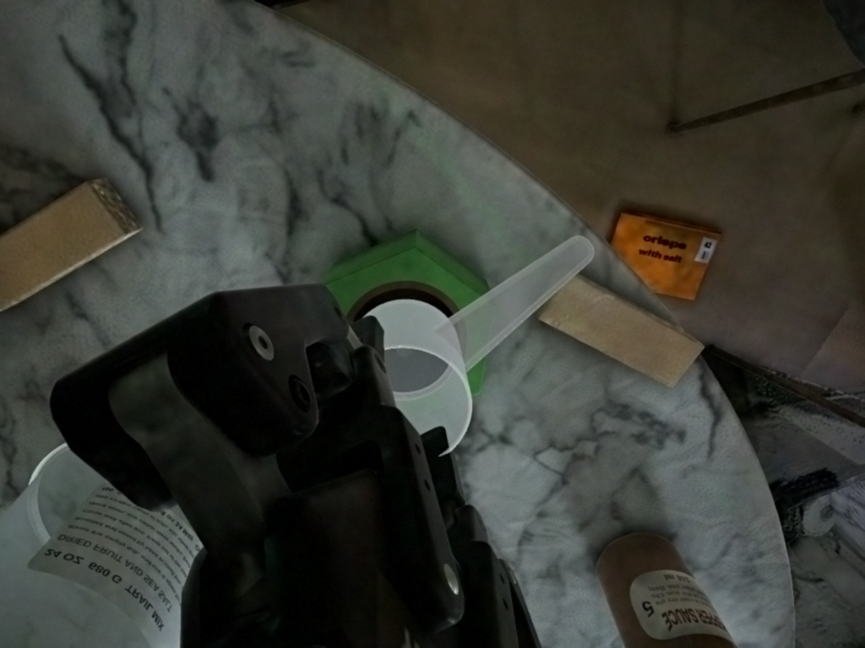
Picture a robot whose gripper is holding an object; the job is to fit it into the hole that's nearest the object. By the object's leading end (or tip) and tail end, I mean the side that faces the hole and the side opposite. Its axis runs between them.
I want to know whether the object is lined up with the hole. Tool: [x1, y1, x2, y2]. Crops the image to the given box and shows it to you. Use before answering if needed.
[260, 240, 480, 460]
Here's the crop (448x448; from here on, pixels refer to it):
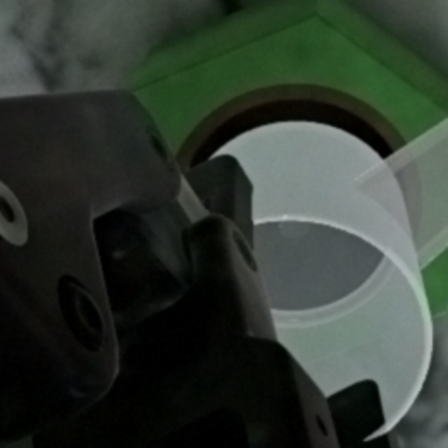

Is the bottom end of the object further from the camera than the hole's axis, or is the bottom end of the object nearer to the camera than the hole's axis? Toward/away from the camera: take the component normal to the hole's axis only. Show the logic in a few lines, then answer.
Leading end at (294, 223), hole at (293, 208)
Gap along the axis ≈ 3.3 mm
Pushed straight in, it lands at (295, 216)
Its miss has a component of 8.3 px further from the camera
Scale that way ≈ 4.48 px/mm
Offset = 8.3 / 4.48 = 1.9 mm
Final answer: Further

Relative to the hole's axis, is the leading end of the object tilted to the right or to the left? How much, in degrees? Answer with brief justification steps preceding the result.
Leading end at (294, 223)
30 mm back along its center line: (290, 295)
If it were straight, that would be at (288, 295)
The difference has a component of 1.8 px to the right
At about 5.76 px/mm, that's 1.8 / 5.76 = 0.3 mm
Its tail end leans asin(0.3 / 30) = 1° that way, so its leading end points to the left
Final answer: Left, 1 deg

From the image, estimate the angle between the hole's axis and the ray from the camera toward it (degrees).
24 deg
